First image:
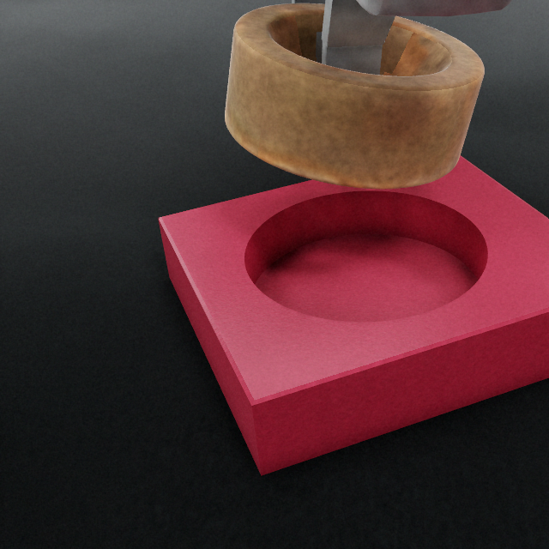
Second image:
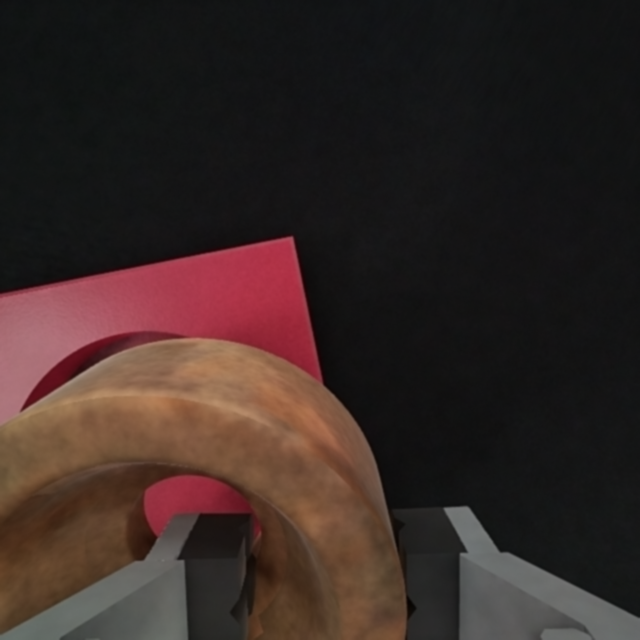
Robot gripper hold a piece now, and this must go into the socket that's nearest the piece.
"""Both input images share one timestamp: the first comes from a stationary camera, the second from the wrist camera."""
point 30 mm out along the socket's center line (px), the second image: [101, 512]
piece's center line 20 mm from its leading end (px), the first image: [353, 75]

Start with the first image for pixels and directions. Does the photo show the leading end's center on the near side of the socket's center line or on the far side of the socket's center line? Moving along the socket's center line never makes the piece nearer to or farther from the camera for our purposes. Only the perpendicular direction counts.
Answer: far side
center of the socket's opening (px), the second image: [147, 468]

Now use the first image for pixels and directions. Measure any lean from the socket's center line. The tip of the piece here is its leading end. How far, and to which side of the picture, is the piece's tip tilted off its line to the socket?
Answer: 12° to the left

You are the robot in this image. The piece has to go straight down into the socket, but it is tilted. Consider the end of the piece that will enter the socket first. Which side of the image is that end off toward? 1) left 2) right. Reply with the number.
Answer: 1
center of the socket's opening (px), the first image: [363, 248]
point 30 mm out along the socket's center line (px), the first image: [362, 165]
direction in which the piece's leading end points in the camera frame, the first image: [-0.13, 0.82, 0.56]
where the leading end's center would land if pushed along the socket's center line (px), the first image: [344, 214]
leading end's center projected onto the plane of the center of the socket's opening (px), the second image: [228, 463]
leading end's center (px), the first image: [341, 133]
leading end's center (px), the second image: [205, 506]

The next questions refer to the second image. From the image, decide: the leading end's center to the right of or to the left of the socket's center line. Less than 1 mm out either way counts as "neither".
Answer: right

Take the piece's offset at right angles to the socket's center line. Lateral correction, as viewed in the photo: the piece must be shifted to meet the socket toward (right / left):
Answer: Left
